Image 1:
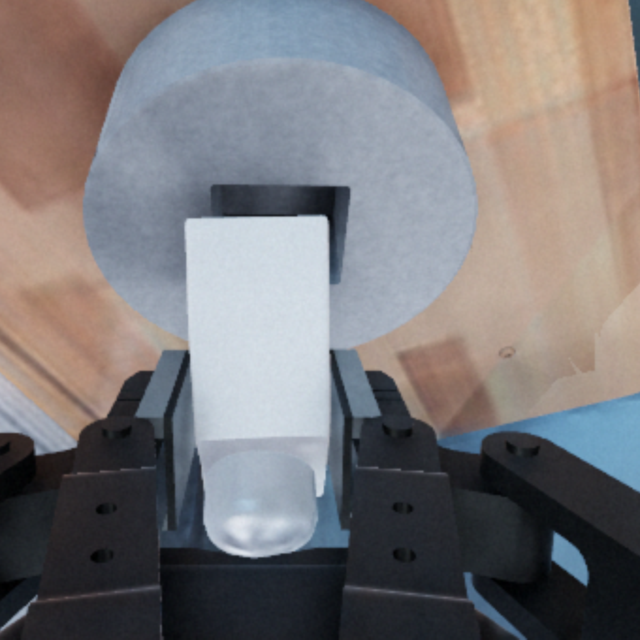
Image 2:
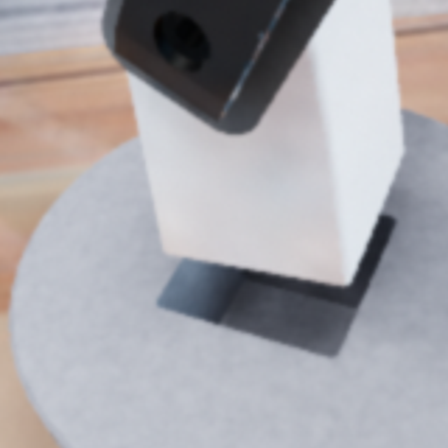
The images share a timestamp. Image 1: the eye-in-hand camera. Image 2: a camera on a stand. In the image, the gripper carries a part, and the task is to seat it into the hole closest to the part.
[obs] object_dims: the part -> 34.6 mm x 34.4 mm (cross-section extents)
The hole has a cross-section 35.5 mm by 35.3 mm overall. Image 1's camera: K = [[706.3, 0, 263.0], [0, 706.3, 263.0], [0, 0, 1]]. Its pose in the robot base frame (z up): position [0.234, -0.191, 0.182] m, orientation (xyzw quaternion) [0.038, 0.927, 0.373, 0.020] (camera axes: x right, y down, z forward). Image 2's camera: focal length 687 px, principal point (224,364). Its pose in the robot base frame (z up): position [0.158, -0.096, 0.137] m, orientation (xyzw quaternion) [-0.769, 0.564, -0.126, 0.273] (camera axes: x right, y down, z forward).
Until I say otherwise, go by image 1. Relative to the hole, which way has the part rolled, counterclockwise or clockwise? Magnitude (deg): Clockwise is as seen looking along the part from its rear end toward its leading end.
counterclockwise, 2 degrees
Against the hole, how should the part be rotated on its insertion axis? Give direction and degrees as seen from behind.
Clockwise 2°
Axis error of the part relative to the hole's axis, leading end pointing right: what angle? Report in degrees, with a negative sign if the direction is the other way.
-1
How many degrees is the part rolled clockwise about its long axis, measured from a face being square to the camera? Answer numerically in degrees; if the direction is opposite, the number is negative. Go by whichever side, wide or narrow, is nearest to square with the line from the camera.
-2
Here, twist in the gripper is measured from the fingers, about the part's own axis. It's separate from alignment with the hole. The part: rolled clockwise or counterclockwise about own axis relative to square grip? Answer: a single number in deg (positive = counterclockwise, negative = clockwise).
1
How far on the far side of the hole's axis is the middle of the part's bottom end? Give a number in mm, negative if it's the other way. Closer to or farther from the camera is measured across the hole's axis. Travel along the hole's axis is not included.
0.2
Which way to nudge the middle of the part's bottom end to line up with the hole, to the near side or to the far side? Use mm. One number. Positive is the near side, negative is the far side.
0.2
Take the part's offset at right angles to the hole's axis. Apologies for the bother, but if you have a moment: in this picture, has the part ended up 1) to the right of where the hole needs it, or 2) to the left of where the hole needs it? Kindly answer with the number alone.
2
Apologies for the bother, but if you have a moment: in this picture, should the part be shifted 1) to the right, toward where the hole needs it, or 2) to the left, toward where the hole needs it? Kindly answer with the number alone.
1
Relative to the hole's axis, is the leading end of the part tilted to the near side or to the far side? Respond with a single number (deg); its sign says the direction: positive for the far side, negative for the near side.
-4
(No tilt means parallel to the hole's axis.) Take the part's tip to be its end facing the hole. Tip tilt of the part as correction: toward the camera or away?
As correction, the tip should be tilted 4° away from the camera.
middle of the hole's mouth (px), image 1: (279,237)
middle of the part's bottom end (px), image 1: (258,263)
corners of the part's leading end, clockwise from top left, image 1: (184,216), (328,213), (323,303), (199,306)
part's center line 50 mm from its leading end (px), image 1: (258,439)
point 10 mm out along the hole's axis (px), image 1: (279,263)
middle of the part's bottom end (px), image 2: (285,203)
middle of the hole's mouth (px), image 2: (278,260)
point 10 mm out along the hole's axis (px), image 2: (275,221)
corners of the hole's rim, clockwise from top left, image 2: (231,181), (398,217), (337,360), (153,305)
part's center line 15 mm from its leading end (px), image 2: (275,133)
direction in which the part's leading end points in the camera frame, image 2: [0.18, 0.57, 0.80]
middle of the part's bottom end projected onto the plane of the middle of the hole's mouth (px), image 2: (287,240)
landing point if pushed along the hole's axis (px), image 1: (259,238)
